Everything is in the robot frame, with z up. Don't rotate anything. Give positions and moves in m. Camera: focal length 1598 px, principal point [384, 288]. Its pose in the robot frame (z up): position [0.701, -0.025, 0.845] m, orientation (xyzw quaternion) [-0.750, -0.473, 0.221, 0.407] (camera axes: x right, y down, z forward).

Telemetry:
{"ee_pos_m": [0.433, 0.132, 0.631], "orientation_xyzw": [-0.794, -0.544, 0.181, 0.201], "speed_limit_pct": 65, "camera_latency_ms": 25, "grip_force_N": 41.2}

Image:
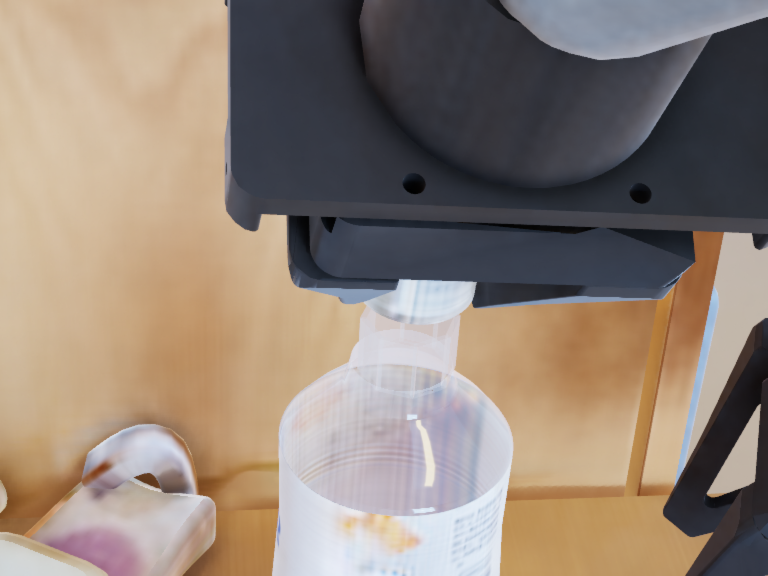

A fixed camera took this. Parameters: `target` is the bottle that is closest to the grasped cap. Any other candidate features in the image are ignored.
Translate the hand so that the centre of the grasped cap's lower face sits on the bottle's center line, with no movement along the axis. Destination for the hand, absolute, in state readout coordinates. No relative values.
[0.432, 0.133, 0.631]

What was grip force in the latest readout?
41.2 N
